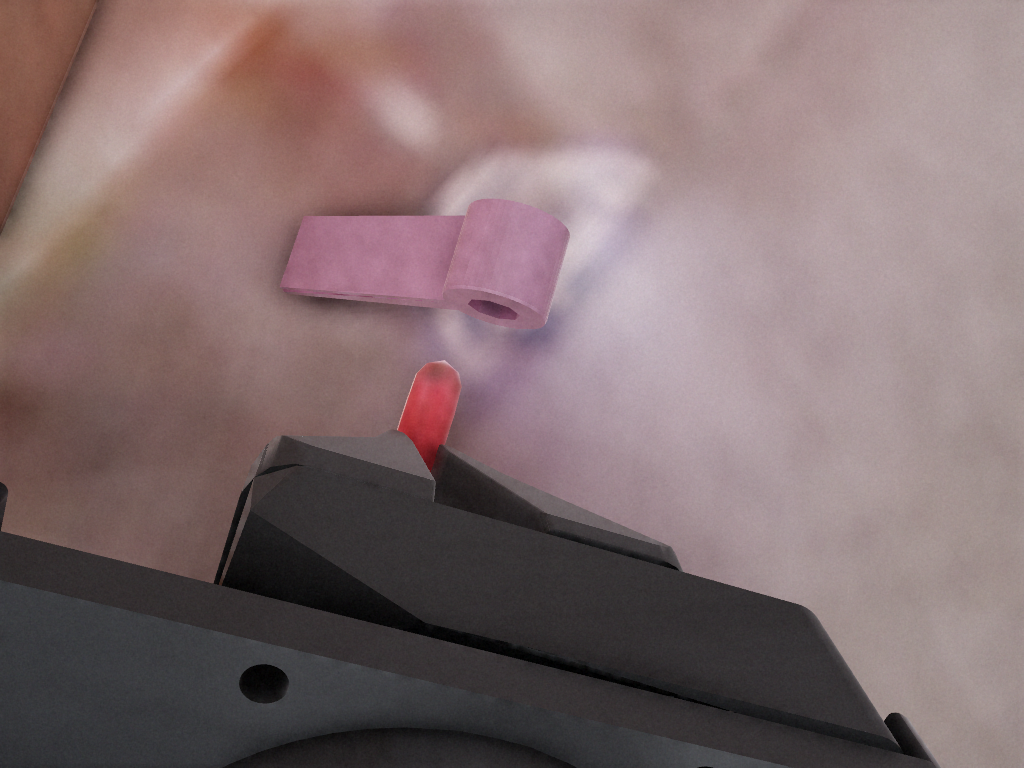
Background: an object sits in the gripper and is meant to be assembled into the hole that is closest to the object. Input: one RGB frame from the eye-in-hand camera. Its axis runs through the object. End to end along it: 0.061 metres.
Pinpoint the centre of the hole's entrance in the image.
(493, 309)
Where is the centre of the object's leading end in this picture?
(444, 359)
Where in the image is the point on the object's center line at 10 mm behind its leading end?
(430, 408)
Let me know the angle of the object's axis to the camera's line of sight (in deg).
85
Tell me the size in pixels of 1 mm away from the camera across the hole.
1.4
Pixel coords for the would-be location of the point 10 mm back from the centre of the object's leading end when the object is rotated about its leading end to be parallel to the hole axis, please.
(429, 408)
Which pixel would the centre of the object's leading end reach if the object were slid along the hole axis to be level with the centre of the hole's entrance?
(462, 297)
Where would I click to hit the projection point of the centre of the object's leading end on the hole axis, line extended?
(475, 371)
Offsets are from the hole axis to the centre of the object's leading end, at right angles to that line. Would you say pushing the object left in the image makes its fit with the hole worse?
Yes
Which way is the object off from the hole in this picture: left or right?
left
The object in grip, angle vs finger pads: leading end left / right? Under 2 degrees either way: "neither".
neither
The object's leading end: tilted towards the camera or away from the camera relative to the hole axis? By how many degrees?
7 degrees towards
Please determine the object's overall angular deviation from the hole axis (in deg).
7
